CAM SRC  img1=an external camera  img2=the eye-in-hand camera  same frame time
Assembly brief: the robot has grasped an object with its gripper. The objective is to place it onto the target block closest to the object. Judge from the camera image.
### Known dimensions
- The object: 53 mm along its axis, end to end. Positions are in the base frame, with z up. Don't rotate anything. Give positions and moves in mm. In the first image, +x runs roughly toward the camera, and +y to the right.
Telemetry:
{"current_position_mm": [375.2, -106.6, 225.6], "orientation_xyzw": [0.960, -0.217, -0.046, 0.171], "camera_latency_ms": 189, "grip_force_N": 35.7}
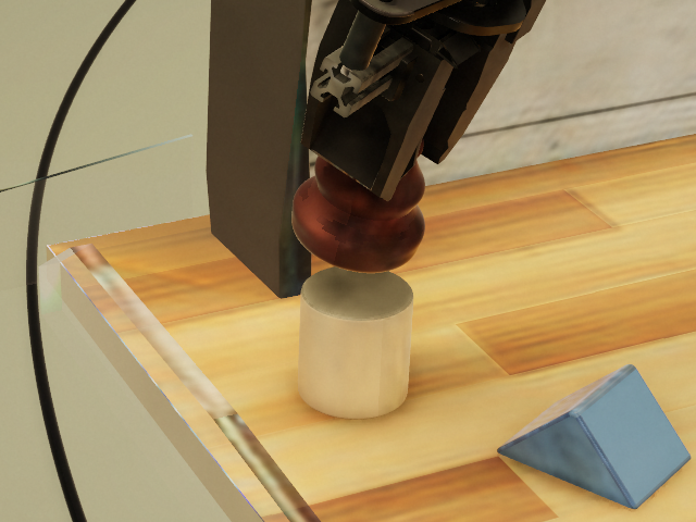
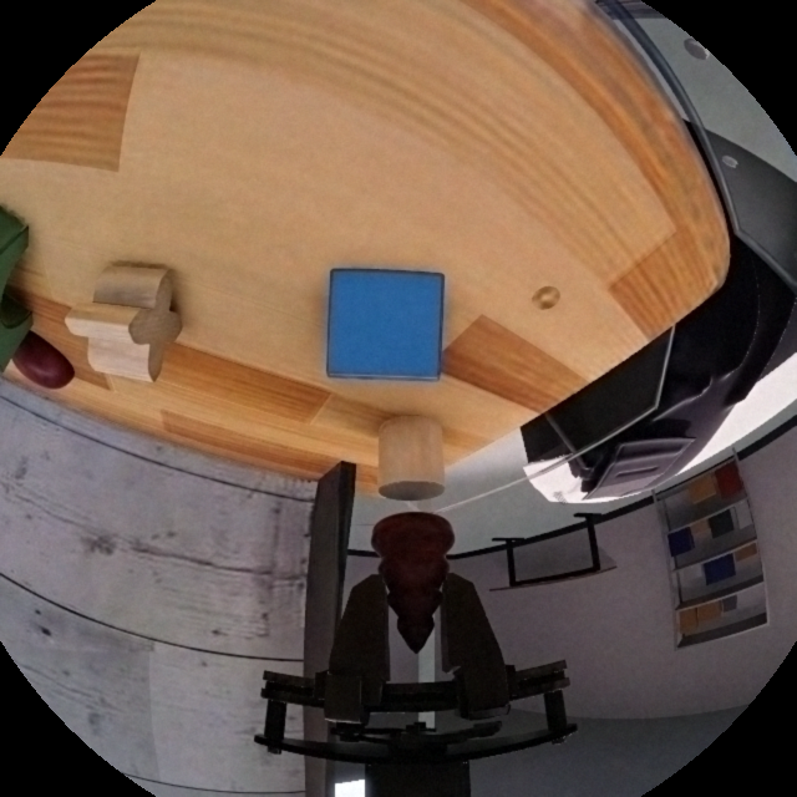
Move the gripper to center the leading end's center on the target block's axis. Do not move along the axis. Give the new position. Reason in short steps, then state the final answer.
Now at [375.2, -106.6, 225.6]
Move by [1.1, 2.1, 0.0]
x: 375.2 + 1.1 = 376.3
y: -106.6 + 2.1 = -104.5
z: 225.6 + 0.0 = 225.6
So: [376.3, -104.5, 225.6]
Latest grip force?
35.7 N
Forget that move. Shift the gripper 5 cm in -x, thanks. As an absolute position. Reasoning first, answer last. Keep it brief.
Now at [375.2, -106.6, 225.6]
Move by [-50.0, 0.0, 0.0]
x: 375.2 - 50.0 = 325.2
y: -106.6 + 0.0 = -106.6
z: 225.6 + 0.0 = 225.6
So: [325.2, -106.6, 225.6]
